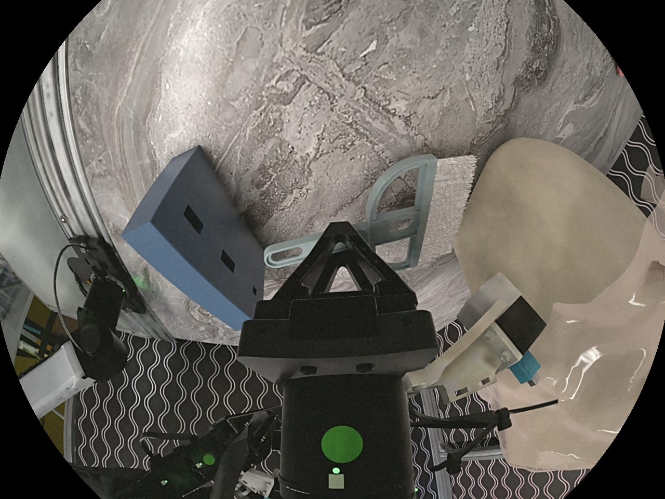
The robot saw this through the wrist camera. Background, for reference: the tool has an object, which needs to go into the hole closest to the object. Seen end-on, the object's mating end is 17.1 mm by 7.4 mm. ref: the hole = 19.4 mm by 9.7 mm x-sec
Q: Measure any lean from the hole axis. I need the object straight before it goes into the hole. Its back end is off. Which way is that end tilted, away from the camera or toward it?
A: Away from the camera.

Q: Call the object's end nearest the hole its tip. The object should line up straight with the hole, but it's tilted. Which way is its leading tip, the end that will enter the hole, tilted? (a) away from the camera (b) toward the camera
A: b

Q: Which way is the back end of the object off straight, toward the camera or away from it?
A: Away from the camera, by 8°.

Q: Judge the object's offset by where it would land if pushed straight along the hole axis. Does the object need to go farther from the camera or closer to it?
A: Farther from the camera, by 3.6 mm.

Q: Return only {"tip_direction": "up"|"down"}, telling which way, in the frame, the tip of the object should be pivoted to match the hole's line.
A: {"tip_direction": "up"}

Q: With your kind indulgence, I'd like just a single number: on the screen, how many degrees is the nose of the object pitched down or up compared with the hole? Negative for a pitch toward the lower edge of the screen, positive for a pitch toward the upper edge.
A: -2°

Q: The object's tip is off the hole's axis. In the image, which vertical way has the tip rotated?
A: Down

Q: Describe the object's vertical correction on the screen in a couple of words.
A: Move it up

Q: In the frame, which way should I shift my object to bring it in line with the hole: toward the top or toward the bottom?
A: top

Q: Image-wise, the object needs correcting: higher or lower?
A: Higher
